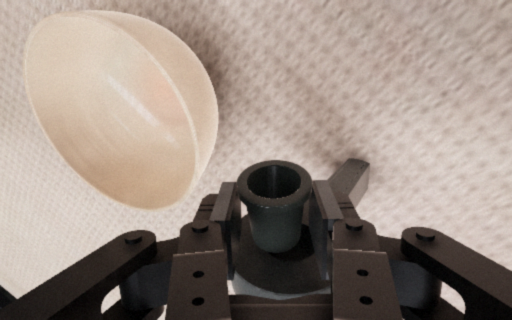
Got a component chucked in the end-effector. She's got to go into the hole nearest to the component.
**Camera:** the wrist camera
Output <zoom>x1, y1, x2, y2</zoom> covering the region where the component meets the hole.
<zoom>200, 140, 360, 300</zoom>
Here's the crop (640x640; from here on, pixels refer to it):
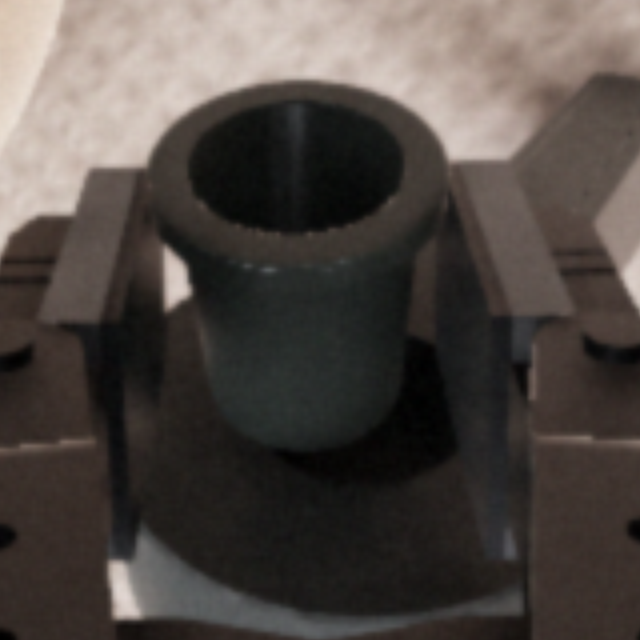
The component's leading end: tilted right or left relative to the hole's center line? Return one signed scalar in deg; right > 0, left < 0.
-1
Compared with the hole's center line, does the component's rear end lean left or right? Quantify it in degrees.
Right, 1°
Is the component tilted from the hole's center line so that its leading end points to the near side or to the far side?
Far side
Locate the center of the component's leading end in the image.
(305, 385)
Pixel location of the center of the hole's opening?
(365, 402)
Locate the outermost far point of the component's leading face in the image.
(302, 320)
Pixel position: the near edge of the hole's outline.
(372, 485)
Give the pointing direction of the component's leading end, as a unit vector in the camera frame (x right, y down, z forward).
[0.06, 0.82, 0.56]
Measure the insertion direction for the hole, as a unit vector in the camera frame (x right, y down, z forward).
[0.09, 0.85, 0.53]
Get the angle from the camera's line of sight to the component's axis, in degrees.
44°
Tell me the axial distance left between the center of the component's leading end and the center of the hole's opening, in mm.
3.0 mm
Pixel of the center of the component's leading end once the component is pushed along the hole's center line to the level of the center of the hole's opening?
(307, 406)
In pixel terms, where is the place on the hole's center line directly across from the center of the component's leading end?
(364, 381)
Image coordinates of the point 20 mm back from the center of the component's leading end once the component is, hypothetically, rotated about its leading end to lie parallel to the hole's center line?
(294, 239)
